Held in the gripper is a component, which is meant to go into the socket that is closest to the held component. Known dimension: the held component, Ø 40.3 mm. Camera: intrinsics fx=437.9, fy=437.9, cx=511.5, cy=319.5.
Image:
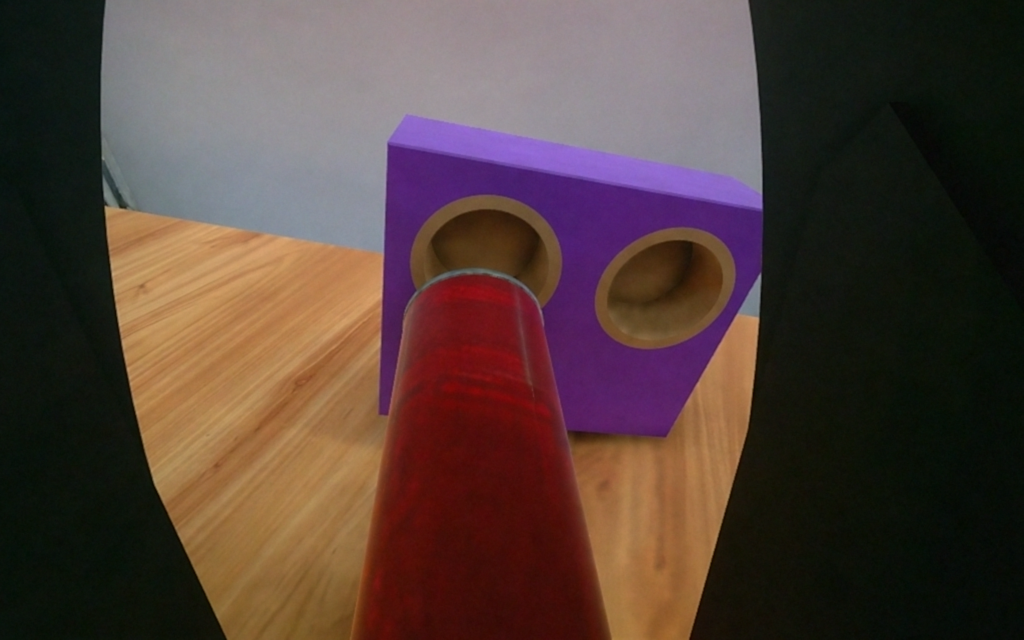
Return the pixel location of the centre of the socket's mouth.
[487, 269]
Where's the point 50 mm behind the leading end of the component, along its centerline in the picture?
[478, 482]
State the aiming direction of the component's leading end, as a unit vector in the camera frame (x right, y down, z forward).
[-0.08, -0.62, 0.78]
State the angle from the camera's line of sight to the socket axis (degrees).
28.0 degrees
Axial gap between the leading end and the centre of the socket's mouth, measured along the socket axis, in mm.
24.5 mm
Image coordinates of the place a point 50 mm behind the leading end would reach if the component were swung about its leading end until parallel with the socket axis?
[474, 472]
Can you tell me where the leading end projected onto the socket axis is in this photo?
[489, 309]
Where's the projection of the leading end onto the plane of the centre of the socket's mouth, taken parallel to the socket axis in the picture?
[474, 284]
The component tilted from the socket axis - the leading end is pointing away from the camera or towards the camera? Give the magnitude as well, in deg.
Towards, 4.0 degrees
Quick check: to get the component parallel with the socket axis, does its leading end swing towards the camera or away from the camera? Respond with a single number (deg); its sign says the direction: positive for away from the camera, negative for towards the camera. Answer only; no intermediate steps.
4.0
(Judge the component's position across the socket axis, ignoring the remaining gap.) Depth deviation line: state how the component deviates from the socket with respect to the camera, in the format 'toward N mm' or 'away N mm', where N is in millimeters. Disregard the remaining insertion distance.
away 5.8 mm
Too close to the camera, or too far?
Too far.
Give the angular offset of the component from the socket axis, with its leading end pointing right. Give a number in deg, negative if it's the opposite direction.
-0.7
